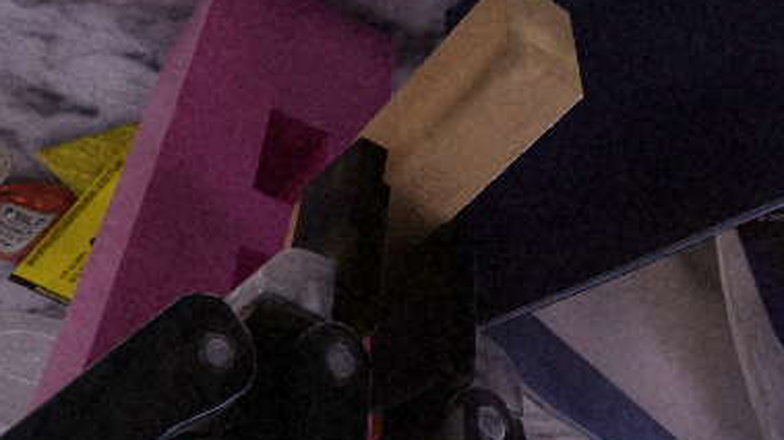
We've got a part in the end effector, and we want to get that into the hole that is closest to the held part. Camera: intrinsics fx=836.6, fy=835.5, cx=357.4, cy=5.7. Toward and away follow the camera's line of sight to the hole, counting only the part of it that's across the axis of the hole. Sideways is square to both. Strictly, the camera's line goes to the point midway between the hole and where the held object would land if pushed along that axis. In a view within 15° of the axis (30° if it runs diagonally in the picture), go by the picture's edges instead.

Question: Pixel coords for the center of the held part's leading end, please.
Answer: (311, 264)

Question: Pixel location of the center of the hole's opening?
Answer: (266, 313)

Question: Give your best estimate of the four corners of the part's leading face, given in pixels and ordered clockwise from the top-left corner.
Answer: (293, 205), (348, 236), (331, 330), (269, 297)

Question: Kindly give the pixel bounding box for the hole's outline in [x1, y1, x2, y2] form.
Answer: [214, 244, 310, 391]

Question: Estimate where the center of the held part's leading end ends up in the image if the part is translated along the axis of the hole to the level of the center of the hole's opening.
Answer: (265, 311)

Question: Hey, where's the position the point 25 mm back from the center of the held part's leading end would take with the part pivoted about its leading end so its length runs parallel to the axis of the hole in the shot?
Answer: (372, 203)

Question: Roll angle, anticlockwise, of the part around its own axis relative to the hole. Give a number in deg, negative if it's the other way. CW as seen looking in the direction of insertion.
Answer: -6

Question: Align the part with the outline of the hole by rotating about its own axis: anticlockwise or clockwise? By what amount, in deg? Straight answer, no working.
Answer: 6 degrees anticlockwise

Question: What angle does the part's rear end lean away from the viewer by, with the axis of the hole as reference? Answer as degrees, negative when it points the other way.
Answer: 4

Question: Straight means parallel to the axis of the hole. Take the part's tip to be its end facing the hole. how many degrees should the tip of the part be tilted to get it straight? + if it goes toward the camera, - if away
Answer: -4°

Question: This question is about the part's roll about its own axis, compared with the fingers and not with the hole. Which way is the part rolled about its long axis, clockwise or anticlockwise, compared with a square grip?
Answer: Clockwise

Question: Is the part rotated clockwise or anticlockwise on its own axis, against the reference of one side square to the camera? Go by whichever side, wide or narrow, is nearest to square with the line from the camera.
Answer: Anticlockwise
